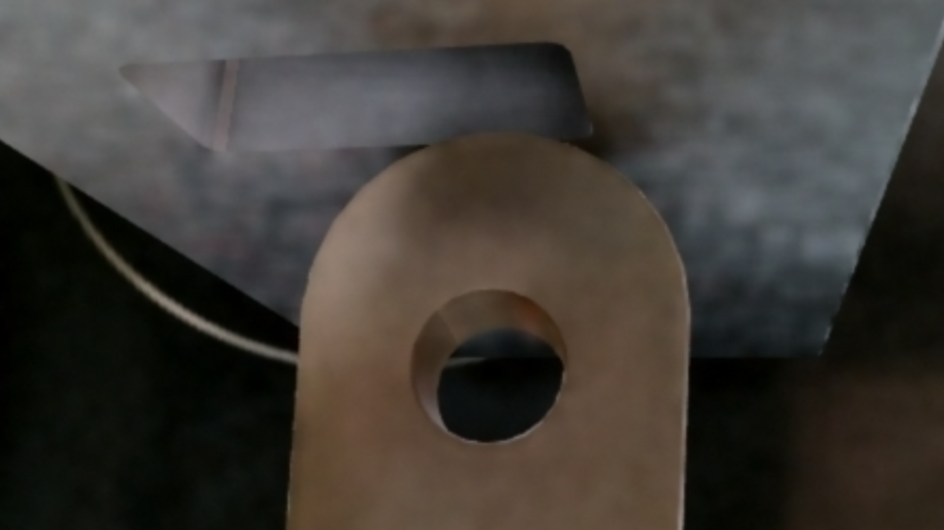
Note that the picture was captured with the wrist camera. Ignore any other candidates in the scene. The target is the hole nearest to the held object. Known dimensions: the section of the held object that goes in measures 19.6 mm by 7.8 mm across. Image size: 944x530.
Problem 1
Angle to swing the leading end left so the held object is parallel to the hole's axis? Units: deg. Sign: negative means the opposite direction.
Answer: 0

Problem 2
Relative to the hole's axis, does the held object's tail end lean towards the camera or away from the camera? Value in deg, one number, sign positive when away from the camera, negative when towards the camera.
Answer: -1

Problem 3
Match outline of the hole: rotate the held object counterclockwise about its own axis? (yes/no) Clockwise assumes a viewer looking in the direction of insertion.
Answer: yes

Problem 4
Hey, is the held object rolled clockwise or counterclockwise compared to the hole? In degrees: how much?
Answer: 5 degrees clockwise

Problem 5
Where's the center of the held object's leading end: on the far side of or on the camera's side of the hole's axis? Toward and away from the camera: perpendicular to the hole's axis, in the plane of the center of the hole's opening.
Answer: far side

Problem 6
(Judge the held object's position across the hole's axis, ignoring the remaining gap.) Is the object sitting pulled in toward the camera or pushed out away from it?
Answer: Pushed out away from the camera, 4 mm.

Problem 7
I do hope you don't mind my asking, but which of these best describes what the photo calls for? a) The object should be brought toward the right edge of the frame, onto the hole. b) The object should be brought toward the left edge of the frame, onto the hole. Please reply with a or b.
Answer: b

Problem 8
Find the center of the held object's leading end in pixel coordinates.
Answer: (508, 156)

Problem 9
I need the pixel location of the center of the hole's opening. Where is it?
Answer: (365, 103)

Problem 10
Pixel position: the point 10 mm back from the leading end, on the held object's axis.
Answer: (499, 329)

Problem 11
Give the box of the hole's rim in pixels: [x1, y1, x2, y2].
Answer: [109, 40, 595, 152]

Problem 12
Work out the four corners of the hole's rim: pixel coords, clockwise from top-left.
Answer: (109, 65), (567, 40), (595, 138), (210, 152)

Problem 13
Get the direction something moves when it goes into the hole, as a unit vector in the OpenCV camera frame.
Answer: [0.04, -0.94, 0.34]

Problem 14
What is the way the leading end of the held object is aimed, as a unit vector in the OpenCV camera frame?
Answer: [0.04, -0.93, 0.35]

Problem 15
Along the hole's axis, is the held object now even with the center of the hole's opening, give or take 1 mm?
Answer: yes

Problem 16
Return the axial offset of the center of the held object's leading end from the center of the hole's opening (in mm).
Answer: 1

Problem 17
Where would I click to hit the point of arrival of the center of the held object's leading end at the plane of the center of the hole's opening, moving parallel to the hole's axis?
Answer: (508, 146)

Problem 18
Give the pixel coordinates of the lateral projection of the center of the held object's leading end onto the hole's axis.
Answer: (364, 114)

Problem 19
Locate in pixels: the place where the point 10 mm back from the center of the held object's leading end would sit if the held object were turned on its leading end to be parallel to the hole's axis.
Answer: (499, 330)
